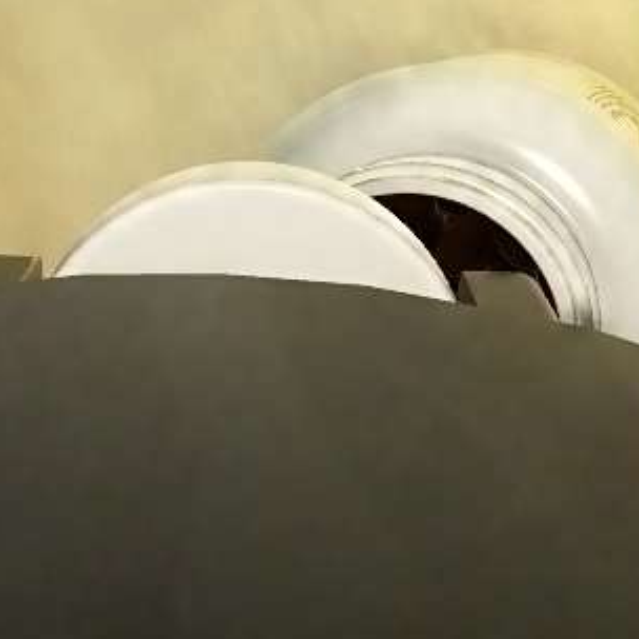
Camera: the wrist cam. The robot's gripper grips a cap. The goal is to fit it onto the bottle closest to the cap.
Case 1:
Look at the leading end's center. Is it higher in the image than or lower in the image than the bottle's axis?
Higher
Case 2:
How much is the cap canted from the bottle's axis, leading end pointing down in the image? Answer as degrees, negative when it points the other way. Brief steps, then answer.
Leading end at (247, 379)
10 mm back along its center line: (245, 406)
If it were straight, that would be at (220, 401)
The difference has a component of 4.7 px down in the image
At about 11.36 px/mm, that's 4.7 / 11.36 = 0.4 mm
Its tail end leans asin(0.4 / 10) = 2° that way, so its leading end points up in the image
=> -2
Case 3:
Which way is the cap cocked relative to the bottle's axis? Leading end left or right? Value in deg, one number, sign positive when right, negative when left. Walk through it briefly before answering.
Leading end at (247, 379)
10 mm back along its center line: (245, 406)
If it were straight, that would be at (220, 401)
The difference has a component of 24.5 px right
At about 11.24 px/mm, that's 24.5 / 11.24 = 2.2 mm
Its tail end leans asin(2.2 / 10) = 13° that way, so its leading end points left
=> -13
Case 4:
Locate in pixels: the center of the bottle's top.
(408, 342)
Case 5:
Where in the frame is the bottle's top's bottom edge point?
(406, 507)
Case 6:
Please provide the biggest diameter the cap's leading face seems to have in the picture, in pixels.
444 px
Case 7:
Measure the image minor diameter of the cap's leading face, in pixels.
429 px
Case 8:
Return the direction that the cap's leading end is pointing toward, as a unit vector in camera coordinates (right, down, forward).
[0.10, -0.12, 0.99]
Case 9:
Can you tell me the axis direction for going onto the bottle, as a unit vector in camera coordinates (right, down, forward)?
[0.31, -0.07, 0.95]
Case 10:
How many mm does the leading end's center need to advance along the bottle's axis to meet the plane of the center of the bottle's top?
Hard to tell when looking along the axis: about 27 to 48 mm. A side view would settle it.
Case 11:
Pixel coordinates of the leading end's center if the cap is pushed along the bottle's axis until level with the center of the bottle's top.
(313, 326)
